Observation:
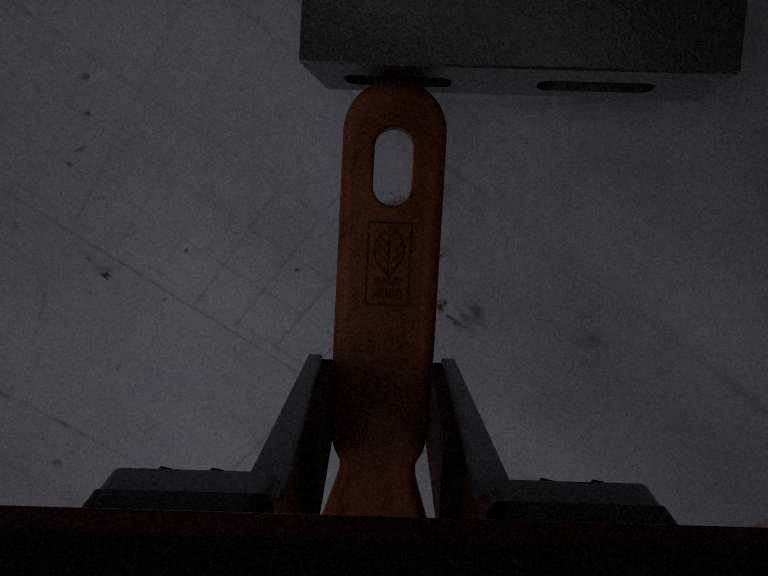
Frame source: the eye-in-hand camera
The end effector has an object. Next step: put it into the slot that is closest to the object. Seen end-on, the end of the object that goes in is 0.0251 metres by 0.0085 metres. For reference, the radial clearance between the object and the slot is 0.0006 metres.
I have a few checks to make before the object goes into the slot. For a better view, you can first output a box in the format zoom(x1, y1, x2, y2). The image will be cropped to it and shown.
zoom(70, 10, 500, 440)
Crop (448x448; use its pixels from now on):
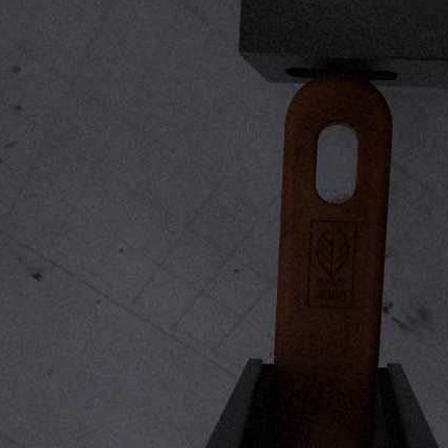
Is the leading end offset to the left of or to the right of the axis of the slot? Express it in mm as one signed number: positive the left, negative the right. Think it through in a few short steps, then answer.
Leading end at [341, 73], slot at [341, 74]
Gap along the axis ≈ 0.2 mm
Pushed straight in, it lands at [341, 72]
Its miss has a component of 0.1 px to the right
Scale that way ≈ 4.29 px/mm
Offset = 0.1 / 4.29 = 0.0 mm
Final answer: 0.0
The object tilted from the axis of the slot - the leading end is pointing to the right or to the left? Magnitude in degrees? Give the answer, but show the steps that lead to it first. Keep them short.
Leading end at [341, 73]
50 mm back along its center line: [330, 287]
If it were straight, that would be at [327, 288]
The difference has a component of 2.5 px to the right
At about 4.19 px/mm, that's 2.5 / 4.19 = 0.6 mm
Its tail end leans asin(0.6 / 50) = 1° that way, so its leading end points to the left
Final answer: 1° left
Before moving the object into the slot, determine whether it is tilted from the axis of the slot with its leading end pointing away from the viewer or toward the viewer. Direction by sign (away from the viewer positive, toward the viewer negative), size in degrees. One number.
-2
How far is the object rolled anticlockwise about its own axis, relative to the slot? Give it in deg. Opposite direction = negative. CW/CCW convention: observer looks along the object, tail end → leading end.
-10
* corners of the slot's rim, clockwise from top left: [282, 67], [396, 70], [398, 80], [290, 77]
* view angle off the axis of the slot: 77°
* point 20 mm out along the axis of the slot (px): [335, 160]
